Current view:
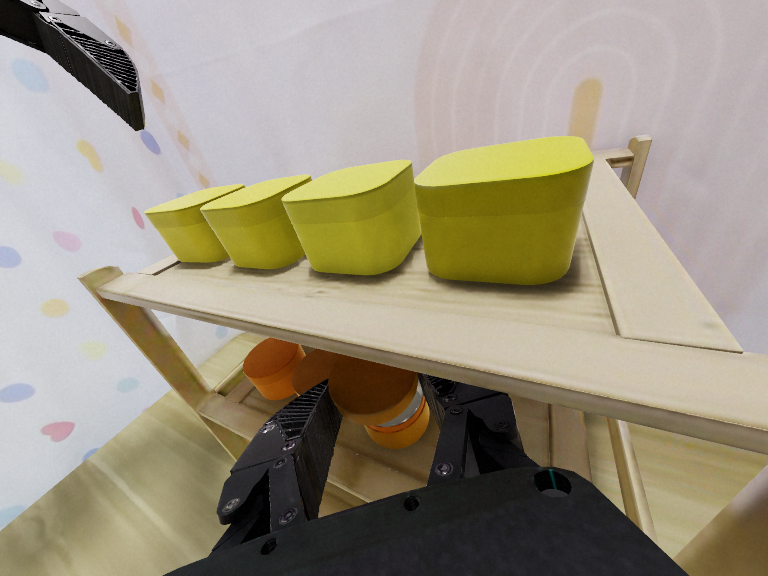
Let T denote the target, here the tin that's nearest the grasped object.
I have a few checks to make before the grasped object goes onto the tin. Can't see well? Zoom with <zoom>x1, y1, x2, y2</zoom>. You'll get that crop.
<zoom>270, 280, 520, 530</zoom>
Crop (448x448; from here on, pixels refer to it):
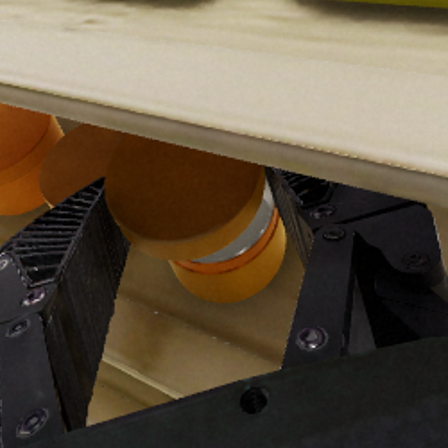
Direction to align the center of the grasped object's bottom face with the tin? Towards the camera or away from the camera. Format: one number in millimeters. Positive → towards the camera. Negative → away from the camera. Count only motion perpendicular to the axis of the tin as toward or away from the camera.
-14
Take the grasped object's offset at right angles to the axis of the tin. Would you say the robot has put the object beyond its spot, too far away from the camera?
No
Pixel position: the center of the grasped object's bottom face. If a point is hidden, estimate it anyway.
(188, 183)
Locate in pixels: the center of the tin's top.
(213, 200)
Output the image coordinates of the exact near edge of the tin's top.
(234, 257)
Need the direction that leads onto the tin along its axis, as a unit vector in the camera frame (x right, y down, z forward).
[0.22, 0.81, 0.55]
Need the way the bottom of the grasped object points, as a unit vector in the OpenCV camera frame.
[0.21, 0.79, 0.58]
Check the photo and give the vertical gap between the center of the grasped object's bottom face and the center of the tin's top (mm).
33 mm
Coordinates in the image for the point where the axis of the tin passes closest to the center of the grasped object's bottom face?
(194, 147)
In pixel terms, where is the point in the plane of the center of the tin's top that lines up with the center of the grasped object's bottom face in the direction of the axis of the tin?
(209, 236)
